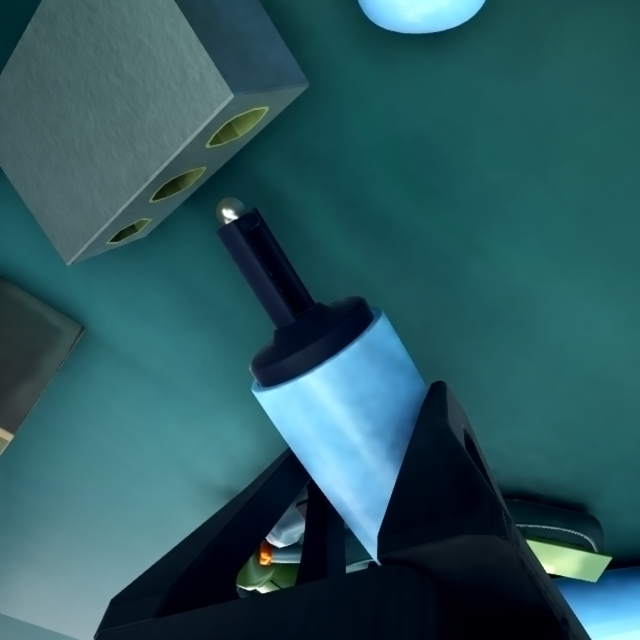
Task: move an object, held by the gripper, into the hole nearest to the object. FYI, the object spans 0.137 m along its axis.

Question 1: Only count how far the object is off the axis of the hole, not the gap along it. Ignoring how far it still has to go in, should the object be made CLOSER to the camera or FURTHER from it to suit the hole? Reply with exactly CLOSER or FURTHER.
CLOSER

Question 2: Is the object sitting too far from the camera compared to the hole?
Yes

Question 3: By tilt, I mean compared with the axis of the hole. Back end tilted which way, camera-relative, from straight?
Away from the camera.

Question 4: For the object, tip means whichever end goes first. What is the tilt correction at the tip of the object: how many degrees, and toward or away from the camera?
6° away from the camera

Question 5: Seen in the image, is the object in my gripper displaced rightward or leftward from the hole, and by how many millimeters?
Rightward, 7.4 mm

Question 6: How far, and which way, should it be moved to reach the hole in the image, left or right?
7.4 mm left
